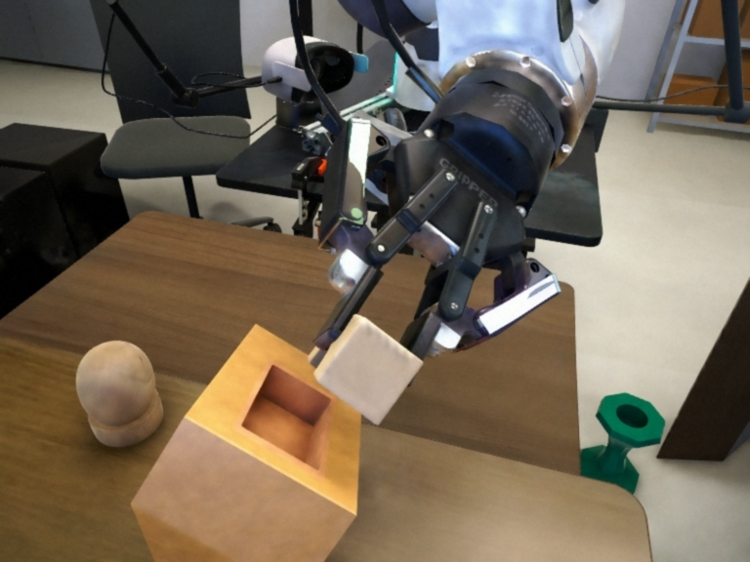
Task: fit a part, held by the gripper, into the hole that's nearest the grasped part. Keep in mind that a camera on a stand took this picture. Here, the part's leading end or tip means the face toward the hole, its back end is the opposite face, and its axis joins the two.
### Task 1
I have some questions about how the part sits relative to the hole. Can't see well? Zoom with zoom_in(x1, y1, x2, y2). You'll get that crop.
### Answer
zoom_in(140, 280, 410, 550)
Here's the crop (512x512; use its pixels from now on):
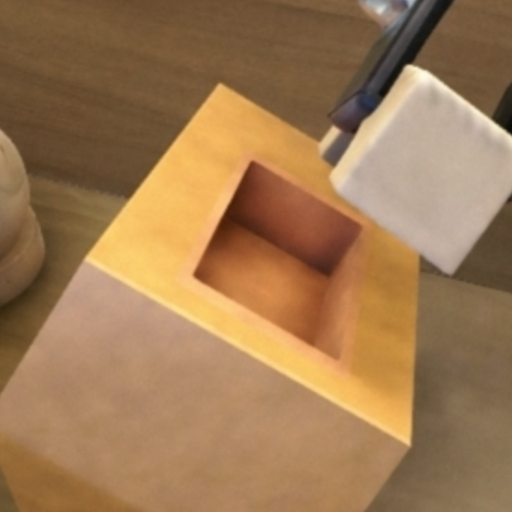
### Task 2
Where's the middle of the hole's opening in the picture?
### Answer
(289, 247)
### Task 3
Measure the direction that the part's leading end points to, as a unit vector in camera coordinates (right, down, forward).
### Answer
[-0.60, 0.79, -0.11]
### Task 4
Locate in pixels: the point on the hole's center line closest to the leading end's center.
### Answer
(339, 172)
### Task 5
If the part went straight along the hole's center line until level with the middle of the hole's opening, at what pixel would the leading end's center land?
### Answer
(324, 281)
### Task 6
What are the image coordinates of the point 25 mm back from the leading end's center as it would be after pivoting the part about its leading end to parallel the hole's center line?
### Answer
(436, 114)
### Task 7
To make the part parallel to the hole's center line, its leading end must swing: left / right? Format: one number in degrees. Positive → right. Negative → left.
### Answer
3
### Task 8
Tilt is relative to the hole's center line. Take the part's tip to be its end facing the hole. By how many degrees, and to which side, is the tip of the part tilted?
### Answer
3° to the left
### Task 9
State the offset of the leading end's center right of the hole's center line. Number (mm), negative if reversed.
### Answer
10.7
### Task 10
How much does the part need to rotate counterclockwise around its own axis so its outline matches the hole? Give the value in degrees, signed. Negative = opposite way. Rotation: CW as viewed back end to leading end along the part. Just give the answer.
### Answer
-1
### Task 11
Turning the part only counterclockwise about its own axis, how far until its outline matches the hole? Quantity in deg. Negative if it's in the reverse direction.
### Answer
-1
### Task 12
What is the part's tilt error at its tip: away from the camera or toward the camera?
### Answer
The tip is off by 16° toward the camera.
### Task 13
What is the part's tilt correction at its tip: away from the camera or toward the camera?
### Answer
The tip needs 16° away from the camera.
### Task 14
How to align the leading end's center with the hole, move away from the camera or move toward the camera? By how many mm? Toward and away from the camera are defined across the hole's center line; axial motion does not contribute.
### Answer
Away, 4.5 mm
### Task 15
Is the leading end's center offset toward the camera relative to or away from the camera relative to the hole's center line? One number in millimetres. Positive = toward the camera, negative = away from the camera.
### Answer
4.5
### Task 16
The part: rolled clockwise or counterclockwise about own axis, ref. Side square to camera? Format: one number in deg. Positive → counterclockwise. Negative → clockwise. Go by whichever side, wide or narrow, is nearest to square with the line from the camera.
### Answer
12
